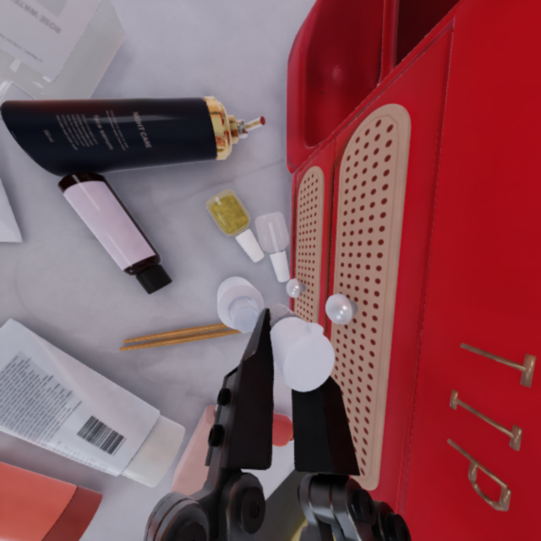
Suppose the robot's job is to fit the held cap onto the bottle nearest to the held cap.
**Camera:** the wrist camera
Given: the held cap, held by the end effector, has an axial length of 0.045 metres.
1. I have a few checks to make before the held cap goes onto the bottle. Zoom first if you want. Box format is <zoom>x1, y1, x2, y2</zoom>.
<zoom>200, 260, 320, 380</zoom>
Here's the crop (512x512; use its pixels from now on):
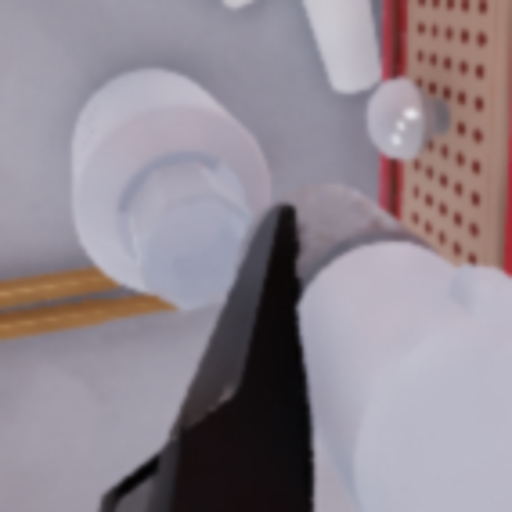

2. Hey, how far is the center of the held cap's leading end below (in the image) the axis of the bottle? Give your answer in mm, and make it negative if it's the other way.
-1

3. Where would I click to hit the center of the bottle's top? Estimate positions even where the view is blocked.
(199, 251)

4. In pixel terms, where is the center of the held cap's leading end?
(314, 262)

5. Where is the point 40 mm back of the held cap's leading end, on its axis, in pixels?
(445, 414)

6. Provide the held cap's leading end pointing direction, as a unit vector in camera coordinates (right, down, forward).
[-0.30, -0.08, 0.95]

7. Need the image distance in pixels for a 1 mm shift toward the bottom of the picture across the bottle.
6.0

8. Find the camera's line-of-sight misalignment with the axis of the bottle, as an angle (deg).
24°

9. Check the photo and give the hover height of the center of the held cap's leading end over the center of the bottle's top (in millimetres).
13 mm

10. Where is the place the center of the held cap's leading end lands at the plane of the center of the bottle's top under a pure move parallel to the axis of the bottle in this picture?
(289, 232)

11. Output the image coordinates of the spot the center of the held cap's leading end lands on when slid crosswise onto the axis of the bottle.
(214, 285)

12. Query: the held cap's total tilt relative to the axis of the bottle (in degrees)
1°
